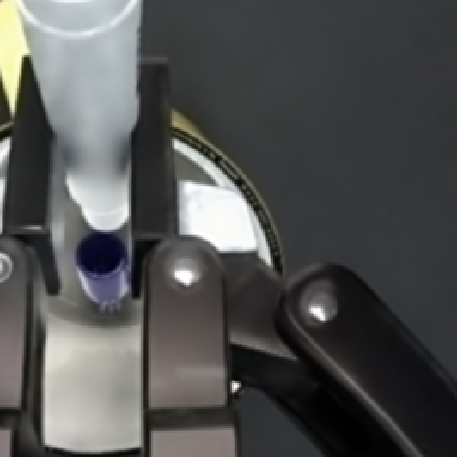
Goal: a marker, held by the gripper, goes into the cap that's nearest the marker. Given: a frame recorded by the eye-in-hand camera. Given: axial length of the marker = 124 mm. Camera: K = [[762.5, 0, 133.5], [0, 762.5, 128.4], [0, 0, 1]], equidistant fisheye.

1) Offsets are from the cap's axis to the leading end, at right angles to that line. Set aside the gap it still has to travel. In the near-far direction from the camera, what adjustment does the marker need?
Move it farther from the camera.
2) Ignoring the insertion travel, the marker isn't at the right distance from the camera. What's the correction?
Move it farther from the camera.
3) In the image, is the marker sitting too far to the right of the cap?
Yes
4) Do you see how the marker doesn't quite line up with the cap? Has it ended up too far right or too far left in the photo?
It's ended up too far right.
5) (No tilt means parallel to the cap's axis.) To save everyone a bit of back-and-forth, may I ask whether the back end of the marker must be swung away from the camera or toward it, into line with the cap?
Away
